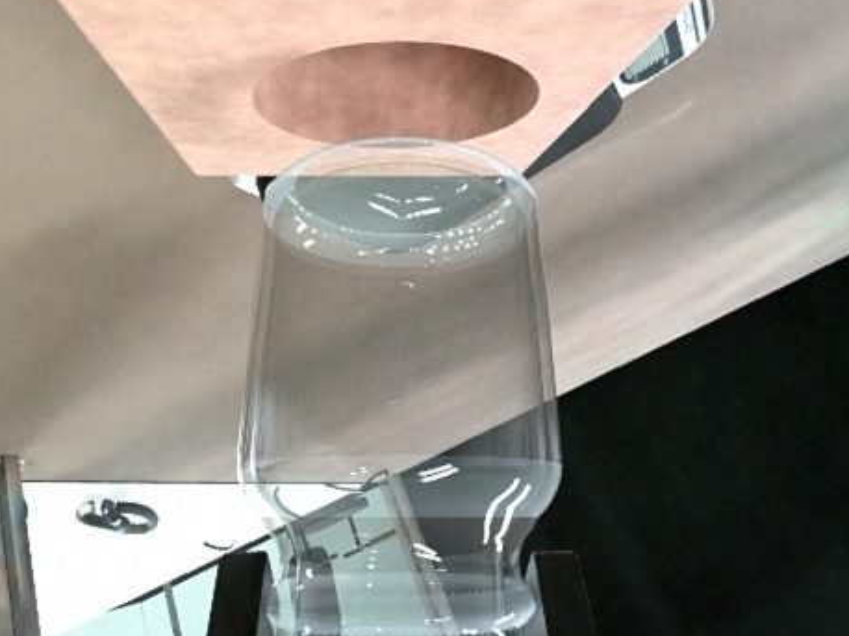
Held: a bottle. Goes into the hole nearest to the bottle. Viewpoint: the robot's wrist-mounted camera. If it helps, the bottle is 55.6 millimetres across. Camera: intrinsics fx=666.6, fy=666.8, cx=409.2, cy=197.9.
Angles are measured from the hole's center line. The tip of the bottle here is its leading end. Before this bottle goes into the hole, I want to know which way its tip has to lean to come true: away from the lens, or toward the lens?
Toward the lens
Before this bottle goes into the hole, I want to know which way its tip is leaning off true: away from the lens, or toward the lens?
Away from the lens
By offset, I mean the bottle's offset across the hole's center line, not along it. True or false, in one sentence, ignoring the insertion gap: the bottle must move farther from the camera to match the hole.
False, it must not move farther from the camera.
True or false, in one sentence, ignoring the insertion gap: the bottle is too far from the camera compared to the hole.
True, it is too far from the camera.
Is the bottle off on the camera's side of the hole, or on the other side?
the other side
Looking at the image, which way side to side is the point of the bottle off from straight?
Right
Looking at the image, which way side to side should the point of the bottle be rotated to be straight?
Left
